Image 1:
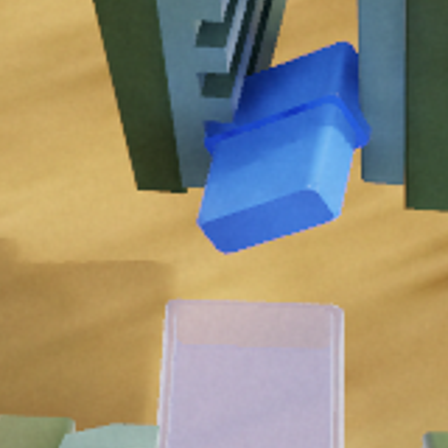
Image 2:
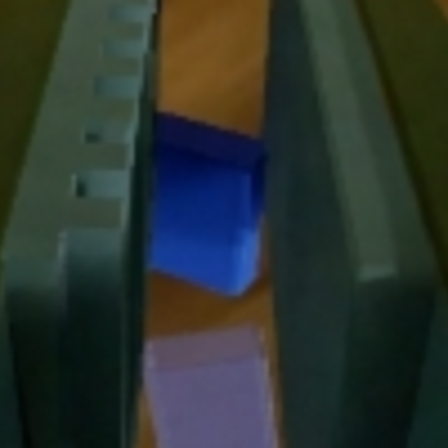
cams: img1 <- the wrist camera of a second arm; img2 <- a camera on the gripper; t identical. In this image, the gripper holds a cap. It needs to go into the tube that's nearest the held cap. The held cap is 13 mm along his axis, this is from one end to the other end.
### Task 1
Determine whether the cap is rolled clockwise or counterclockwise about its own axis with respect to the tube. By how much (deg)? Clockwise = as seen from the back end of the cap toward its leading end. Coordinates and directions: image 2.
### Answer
33.3° clockwise
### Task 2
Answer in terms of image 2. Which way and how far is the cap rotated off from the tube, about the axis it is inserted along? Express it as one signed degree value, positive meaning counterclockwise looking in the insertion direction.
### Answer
-33.3°
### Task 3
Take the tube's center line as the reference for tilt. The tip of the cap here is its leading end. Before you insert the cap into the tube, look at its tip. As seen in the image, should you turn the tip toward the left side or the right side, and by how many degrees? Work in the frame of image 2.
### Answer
The right side, 8.4 degrees
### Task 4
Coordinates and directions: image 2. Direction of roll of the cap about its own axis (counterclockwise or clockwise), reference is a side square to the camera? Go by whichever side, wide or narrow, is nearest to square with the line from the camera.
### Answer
Clockwise
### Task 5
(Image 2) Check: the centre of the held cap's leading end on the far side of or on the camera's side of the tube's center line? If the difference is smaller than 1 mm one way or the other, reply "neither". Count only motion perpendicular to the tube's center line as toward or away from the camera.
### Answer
neither
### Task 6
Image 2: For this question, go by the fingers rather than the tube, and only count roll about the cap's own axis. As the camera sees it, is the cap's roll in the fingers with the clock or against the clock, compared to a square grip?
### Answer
with the clock
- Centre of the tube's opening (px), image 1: (254, 327)
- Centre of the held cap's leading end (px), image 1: (266, 222)
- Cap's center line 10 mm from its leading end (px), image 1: (291, 114)
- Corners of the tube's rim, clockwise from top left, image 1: (175, 303), (334, 309), (330, 350), (175, 344)
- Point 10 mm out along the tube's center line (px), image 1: (258, 207)
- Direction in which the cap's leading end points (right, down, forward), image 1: [-0.16, 0.83, -0.54]
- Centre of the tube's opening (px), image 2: (202, 348)
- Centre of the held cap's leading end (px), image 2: (197, 270)
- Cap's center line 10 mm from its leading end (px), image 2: (201, 167)
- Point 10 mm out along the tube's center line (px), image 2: (188, 258)
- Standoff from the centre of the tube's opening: 0.87 cm
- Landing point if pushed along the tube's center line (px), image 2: (209, 348)
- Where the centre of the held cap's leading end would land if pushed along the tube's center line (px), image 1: (263, 326)
